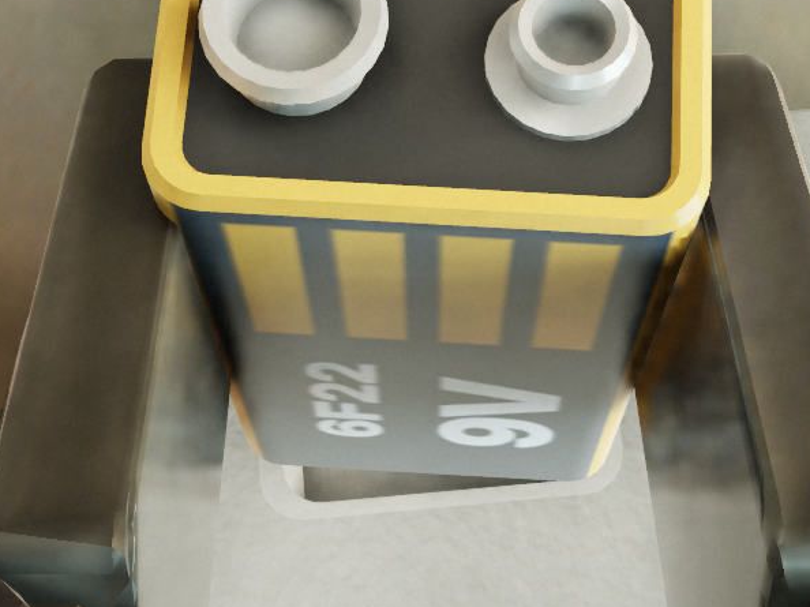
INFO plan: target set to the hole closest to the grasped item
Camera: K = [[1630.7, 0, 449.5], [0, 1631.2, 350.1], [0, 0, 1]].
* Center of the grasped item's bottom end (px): (431, 363)
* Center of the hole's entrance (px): (435, 389)
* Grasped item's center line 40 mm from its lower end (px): (432, 102)
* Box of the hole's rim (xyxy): [271, 276, 602, 505]
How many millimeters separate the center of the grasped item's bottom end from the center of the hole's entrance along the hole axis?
Can't tell exactly from nearly end-on: about 19 to 34 mm. A look from the side would help.
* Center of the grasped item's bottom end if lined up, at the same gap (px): (438, 327)
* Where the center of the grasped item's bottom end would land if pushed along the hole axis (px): (429, 420)
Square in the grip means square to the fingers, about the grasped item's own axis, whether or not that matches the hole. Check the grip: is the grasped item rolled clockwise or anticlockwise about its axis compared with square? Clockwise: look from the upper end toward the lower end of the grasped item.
Clockwise
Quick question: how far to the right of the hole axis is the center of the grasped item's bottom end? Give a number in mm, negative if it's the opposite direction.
-0.5
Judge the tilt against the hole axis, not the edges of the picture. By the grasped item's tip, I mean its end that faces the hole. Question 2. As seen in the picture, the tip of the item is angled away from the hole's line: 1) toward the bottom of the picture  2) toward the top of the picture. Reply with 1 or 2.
1
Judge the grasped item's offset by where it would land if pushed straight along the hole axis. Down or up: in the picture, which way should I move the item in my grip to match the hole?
up
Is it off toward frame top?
No
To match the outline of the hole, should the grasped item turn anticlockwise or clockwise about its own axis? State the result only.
Anticlockwise
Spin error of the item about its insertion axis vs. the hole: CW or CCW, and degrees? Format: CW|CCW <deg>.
CW 9
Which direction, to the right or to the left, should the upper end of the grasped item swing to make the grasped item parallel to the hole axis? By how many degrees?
0°
